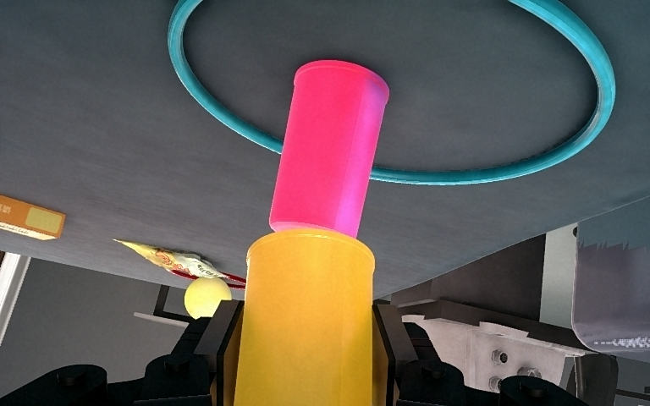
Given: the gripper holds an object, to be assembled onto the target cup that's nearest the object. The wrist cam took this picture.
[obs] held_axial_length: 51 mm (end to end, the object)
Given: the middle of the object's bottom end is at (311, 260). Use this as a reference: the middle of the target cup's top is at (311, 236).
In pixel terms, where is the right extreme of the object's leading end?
(373, 266)

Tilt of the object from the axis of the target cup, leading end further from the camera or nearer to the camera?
further

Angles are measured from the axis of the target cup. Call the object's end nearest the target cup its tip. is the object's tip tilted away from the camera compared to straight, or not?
yes

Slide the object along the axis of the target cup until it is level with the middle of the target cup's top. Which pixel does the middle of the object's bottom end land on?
(317, 229)

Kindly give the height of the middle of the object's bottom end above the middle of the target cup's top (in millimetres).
9.7

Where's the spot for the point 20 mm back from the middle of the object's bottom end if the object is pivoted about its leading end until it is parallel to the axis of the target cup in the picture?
(297, 329)

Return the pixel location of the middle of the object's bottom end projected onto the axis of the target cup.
(305, 266)

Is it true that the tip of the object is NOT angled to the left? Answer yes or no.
no

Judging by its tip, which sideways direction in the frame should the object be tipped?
Right

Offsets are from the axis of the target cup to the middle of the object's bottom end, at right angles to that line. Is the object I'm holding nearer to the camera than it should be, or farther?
It's nearer than it should be.

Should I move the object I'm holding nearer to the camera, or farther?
I should move it farther.

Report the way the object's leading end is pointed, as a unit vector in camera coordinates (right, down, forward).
[0.04, -0.83, 0.55]

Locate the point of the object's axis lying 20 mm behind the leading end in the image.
(307, 325)
